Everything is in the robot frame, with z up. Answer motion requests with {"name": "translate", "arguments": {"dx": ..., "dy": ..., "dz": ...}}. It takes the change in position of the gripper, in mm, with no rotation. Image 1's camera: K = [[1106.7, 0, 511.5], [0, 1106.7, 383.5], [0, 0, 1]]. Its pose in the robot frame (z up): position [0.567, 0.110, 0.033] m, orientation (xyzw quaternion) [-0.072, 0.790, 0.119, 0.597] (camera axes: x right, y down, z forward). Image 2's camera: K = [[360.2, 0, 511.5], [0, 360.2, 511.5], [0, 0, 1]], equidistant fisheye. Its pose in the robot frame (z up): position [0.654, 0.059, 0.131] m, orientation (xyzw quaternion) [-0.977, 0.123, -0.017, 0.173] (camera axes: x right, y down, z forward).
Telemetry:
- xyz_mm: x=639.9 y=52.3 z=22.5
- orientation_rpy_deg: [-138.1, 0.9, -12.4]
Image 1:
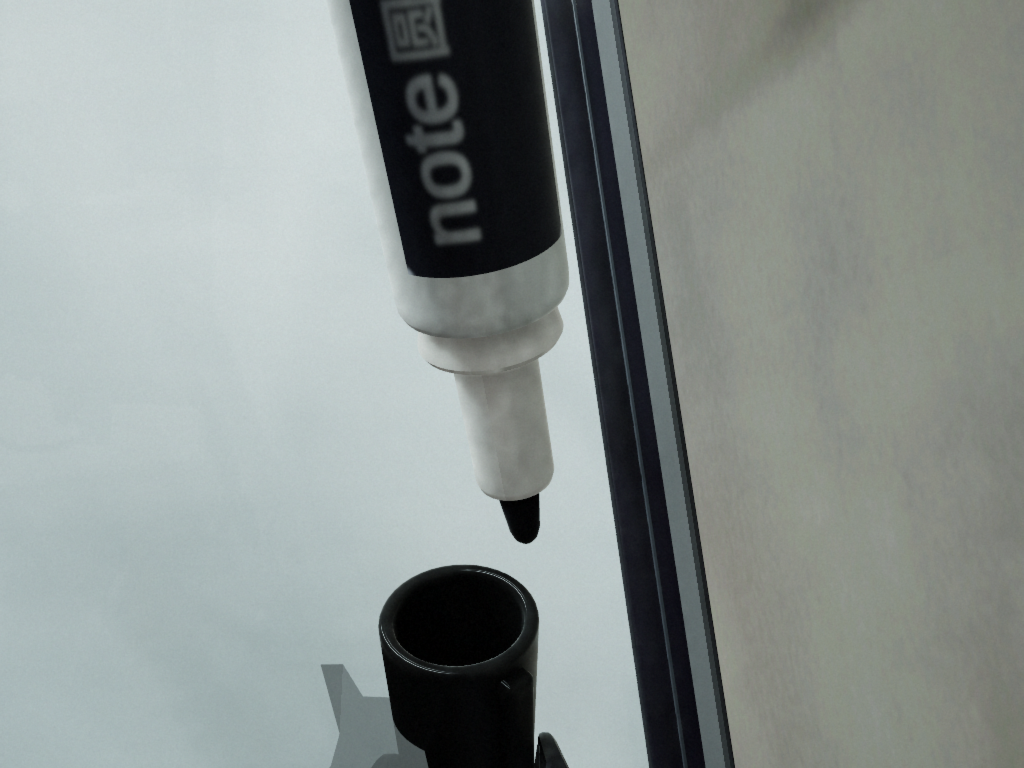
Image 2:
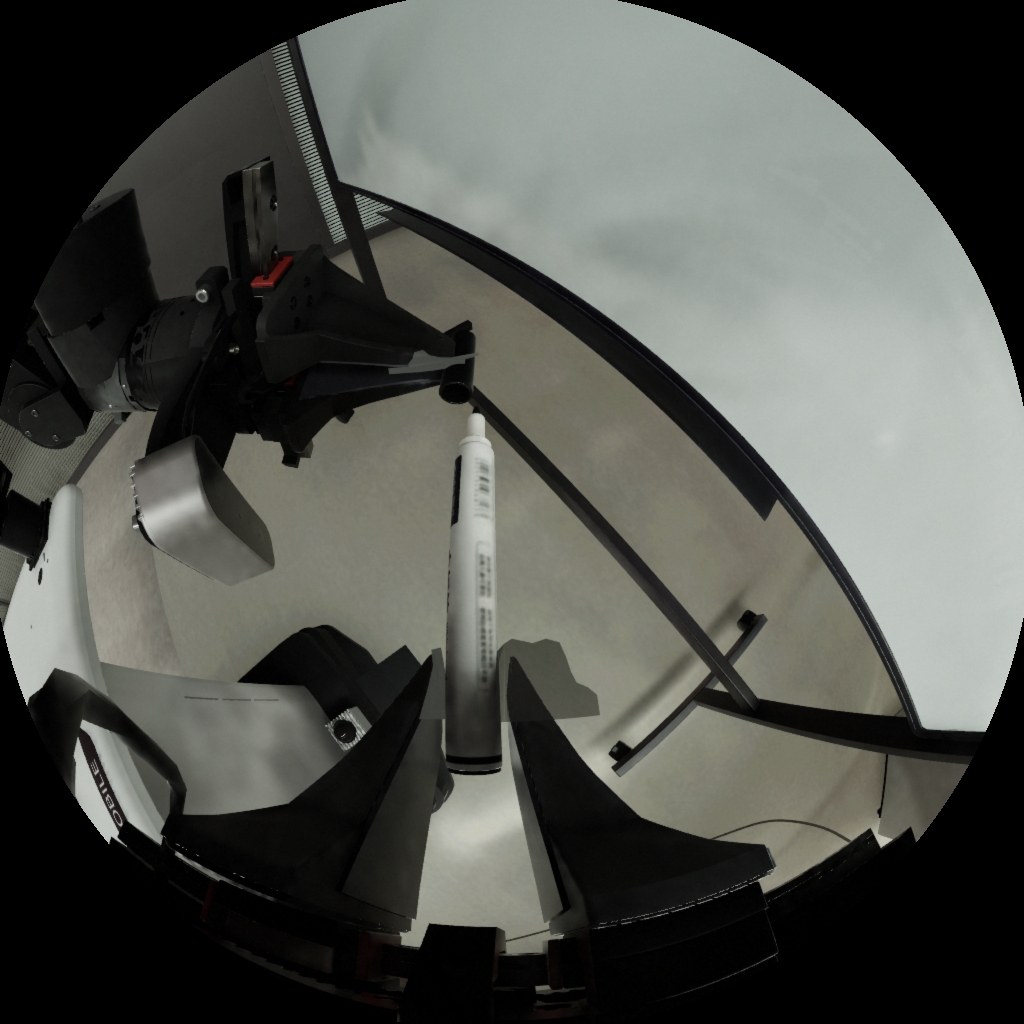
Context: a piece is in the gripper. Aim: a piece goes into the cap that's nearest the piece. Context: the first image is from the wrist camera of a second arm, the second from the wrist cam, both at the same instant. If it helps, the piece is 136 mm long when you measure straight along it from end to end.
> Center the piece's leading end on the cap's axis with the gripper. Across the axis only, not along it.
{"name": "translate", "arguments": {"dx": -7.6, "dy": 2.6, "dz": 8.7}}
